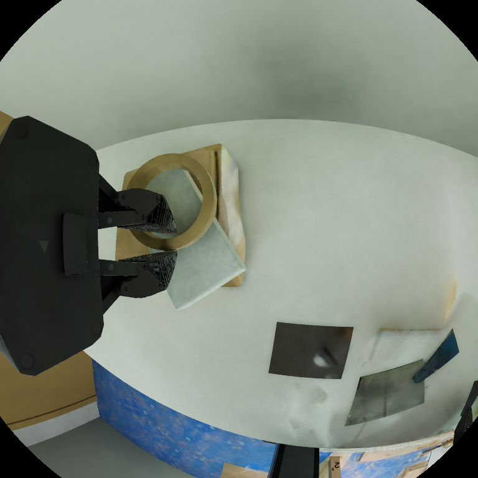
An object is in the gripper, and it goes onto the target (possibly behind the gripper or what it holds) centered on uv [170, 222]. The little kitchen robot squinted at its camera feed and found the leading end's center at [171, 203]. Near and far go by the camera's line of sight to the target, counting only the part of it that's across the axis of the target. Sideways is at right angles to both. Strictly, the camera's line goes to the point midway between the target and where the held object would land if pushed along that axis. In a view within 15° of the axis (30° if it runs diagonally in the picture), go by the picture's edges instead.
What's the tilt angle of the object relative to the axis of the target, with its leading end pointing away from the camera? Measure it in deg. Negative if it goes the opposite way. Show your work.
If it were straight, the object would be seen about 41° from end-on
It's seen about 23° from end-on
Its rear end leans 41 - 23 = 18° closer to the camera, so its leading end points farther from the camera
=> 18
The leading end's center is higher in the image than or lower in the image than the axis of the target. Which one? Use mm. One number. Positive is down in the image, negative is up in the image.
-19.6
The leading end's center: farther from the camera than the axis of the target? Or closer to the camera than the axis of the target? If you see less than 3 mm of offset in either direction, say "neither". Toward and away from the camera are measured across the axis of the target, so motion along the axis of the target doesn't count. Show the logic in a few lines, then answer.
Leading end at [171, 203], target at [170, 222]
Gap along the axis ≈ 23.1 mm
Pushed straight on, it lands at [183, 209]
Its miss has a component of 6.5 px closer to the camera
Scale that way ≈ 0.67 px/mm
Offset = 6.5 / 0.67 = 9.7 mm
=> Closer
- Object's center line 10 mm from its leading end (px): [168, 201]
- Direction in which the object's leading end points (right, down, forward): [0.04, 0.01, 1.00]
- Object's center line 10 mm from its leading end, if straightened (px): [166, 200]
